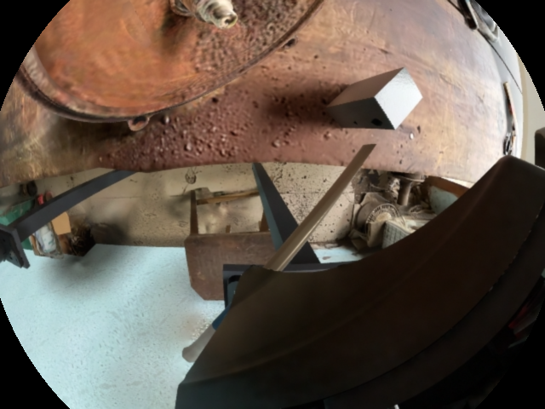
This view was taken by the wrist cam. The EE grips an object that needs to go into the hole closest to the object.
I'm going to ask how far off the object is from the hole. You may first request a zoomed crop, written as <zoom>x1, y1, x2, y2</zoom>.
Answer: <zoom>310, 80, 430, 200</zoom>
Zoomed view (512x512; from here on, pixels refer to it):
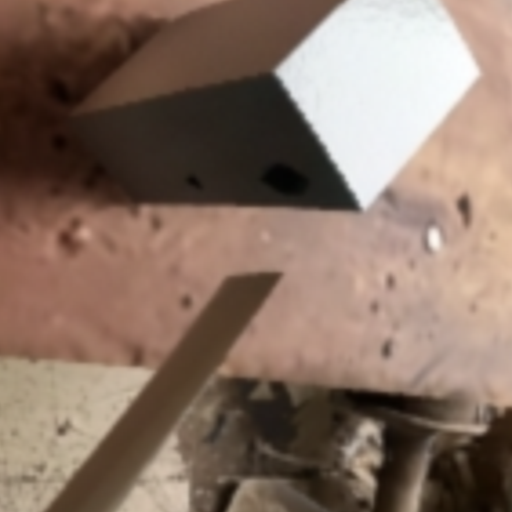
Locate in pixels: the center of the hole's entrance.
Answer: (283, 179)
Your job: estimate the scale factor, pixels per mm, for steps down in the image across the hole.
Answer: 6.2
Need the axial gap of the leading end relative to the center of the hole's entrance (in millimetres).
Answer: 18.4
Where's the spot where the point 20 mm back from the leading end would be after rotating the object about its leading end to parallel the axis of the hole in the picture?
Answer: (169, 363)
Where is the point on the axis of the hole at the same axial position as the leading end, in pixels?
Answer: (215, 251)
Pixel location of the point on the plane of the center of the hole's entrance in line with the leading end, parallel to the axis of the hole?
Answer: (322, 200)
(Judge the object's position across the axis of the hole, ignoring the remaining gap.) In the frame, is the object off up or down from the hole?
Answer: down
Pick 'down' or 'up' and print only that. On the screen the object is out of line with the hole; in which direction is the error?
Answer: down
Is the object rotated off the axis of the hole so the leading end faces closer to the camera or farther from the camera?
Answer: farther
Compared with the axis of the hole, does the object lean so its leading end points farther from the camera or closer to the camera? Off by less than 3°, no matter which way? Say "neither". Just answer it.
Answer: farther
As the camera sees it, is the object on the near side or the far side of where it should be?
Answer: the near side
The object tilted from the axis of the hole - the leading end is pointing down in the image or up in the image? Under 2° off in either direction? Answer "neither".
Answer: up
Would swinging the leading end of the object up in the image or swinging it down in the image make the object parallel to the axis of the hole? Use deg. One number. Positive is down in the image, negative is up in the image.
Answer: 6
